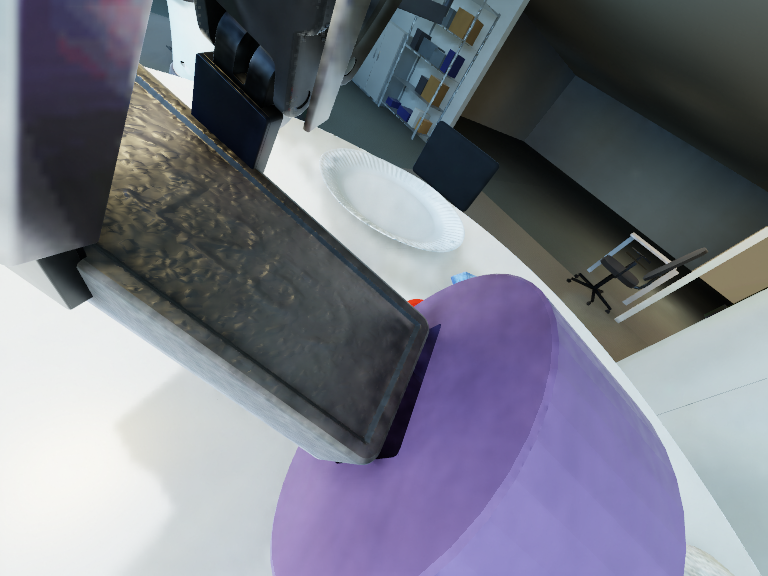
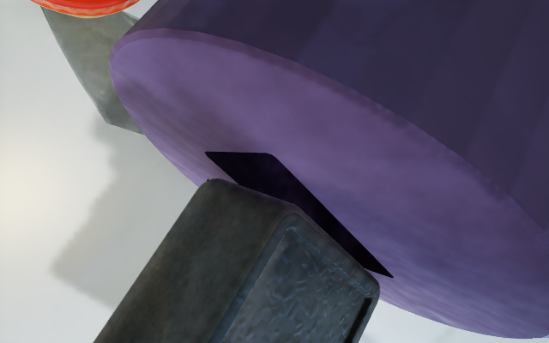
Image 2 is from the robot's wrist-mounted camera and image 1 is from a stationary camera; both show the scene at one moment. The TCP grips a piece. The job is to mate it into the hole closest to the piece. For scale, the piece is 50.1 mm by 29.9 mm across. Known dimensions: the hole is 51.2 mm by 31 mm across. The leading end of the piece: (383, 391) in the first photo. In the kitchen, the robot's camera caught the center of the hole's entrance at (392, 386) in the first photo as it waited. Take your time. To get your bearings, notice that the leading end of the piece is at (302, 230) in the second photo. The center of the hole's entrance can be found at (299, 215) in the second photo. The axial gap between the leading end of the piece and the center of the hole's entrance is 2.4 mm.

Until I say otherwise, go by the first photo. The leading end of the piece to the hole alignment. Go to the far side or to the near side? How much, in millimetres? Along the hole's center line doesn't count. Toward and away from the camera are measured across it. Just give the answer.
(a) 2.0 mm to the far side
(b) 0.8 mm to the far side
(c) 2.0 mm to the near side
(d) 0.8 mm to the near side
a

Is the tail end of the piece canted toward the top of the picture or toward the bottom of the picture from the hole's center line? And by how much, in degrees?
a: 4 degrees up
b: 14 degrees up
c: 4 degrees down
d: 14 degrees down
c

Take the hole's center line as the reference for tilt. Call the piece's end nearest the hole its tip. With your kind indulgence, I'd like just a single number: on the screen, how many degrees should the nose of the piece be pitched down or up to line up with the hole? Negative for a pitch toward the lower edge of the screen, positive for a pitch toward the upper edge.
-4°

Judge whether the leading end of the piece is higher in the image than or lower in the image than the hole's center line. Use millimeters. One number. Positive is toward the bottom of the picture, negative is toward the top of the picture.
3.1

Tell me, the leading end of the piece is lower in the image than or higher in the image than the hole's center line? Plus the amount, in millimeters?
lower, 3.1 mm

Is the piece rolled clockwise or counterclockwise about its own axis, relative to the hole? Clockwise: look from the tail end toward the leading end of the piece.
clockwise

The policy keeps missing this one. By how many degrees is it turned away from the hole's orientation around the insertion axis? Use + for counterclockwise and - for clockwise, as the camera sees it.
-8°

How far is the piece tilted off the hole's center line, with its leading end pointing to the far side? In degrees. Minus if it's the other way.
0

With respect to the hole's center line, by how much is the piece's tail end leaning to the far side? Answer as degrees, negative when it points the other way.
0

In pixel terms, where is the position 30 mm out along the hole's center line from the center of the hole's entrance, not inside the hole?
(329, 328)

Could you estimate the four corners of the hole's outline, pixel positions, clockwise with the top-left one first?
(389, 348), (442, 322), (397, 456), (332, 464)

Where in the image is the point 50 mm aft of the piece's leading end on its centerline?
(261, 295)

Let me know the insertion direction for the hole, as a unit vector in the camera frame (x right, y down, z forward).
[0.69, 0.70, 0.18]

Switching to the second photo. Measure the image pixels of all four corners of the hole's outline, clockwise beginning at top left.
(201, 151), (272, 153), (396, 279), (314, 251)

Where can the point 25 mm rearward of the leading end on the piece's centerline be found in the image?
(251, 320)

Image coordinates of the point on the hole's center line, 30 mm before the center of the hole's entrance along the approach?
(234, 324)

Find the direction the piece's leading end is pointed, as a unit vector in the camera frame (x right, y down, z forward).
[0.51, -0.82, 0.26]

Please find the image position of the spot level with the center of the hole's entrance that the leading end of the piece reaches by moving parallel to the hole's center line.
(306, 223)

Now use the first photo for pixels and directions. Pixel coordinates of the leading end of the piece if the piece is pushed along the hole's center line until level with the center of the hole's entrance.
(388, 395)

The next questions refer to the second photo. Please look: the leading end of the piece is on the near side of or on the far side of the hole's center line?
far side

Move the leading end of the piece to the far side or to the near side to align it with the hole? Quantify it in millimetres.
near side, 2.5 mm

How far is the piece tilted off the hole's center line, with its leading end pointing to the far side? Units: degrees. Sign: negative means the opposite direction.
-4

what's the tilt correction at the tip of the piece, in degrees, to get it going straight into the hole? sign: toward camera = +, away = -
-4°
